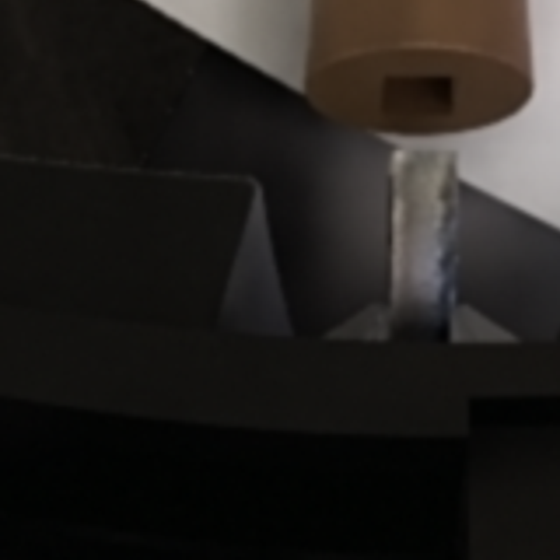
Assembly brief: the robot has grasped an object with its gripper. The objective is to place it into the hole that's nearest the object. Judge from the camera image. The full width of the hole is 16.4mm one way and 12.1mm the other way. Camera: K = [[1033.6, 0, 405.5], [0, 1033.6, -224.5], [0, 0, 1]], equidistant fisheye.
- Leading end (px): (422, 151)
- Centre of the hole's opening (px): (418, 96)
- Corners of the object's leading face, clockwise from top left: (392, 148), (457, 149), (450, 154), (390, 153)
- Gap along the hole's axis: 9 mm
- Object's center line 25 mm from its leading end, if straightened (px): (423, 302)
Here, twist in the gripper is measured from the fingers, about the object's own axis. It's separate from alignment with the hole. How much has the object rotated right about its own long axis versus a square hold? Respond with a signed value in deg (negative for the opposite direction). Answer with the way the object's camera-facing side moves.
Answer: 3
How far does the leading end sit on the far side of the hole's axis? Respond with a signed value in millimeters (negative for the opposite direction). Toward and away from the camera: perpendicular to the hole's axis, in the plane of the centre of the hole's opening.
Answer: 2
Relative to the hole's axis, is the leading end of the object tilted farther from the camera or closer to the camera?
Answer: Closer
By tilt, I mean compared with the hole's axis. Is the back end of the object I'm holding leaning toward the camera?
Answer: No.
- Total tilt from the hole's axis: 16°
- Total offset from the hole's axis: 2 mm
